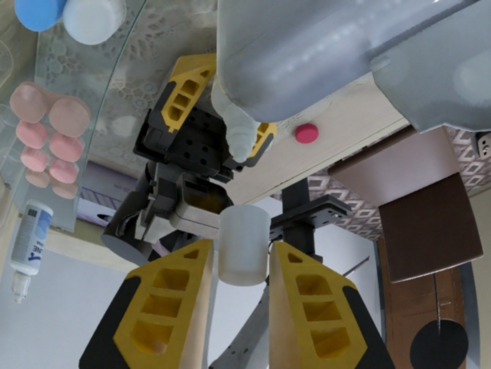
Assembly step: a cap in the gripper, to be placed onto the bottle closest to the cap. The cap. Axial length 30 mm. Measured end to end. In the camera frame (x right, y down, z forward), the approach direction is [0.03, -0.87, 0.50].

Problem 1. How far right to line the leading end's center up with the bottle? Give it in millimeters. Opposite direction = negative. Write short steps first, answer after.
Leading end at (244, 219), bottle at (239, 160)
Gap along the axis ≈ 33.9 mm
Pushed straight on, it lands at (246, 160)
Its miss has a component of 6.8 px right
Scale that way ≈ 1.85 px/mm
Offset = 6.8 / 1.85 = 3.7 mm
Answer: -3.7
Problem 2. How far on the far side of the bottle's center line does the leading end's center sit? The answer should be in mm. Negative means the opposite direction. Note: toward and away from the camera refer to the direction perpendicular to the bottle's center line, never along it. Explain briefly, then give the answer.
Leading end at (244, 219), bottle at (239, 160)
Gap along the axis ≈ 33.9 mm
Pushed straight on, it lands at (246, 160)
Its miss has a component of 0.5 px farther from the camera
Scale that way ≈ 1.07 px/mm
Offset = 0.5 / 1.07 = 0.5 mm
Answer: 0.5
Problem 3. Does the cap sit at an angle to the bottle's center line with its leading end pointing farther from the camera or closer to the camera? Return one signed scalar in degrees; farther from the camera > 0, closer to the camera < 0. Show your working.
If it were straight, the cap would be seen about 68° from end-on
It's seen about 56° from end-on
Its back end leans 68 - 56 = 12° closer to the camera, so its leading end points farther from the camera
Answer: 12
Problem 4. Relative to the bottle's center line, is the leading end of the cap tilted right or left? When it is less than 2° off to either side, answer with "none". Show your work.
Leading end at (244, 219)
30 mm back along its center line: (241, 279)
If it were straight, that would be at (242, 282)
The difference has a component of 1.1 px left
At about 2.36 px/mm, that's 1.1 / 2.36 = 0.5 mm
Its back end leans asin(0.5 / 30) = 1° that way, so its leading end points right
Answer: none
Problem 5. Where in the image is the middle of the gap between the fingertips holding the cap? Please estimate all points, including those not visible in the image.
(243, 248)
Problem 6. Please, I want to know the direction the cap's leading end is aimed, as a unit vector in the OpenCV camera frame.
[0.04, -0.75, 0.66]
